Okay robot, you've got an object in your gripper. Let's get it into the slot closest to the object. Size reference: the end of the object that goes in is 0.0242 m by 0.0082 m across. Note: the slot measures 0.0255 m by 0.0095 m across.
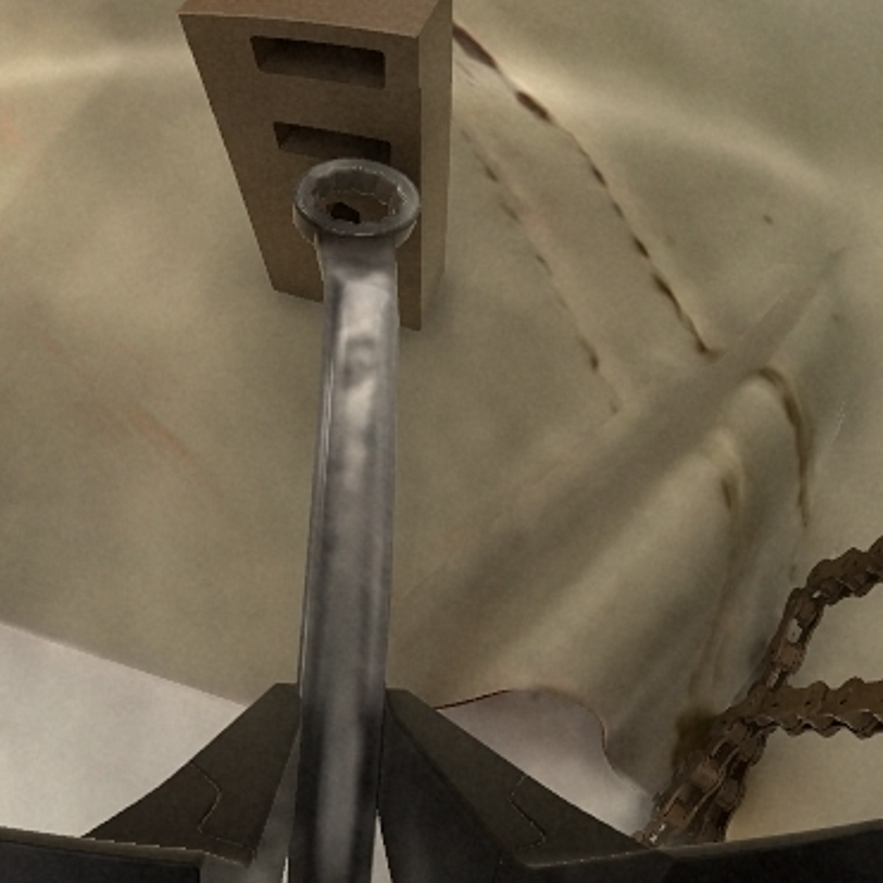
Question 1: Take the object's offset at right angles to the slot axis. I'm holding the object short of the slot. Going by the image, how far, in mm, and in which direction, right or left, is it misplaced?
6.3 mm, right
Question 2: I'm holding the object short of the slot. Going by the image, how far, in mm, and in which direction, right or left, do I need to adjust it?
6.3 mm, left
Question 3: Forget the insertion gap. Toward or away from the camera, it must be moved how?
Away from the camera
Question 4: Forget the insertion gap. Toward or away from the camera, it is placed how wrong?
Too much toward the camera
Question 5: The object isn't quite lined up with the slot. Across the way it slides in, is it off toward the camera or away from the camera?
toward
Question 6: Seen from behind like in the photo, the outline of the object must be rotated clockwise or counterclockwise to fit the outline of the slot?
counterclockwise
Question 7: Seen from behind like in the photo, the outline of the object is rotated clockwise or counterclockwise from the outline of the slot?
clockwise
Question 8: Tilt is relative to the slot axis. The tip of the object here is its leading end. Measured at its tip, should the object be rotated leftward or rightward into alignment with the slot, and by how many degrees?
Rightward, 19°
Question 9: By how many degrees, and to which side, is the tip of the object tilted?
19° to the left
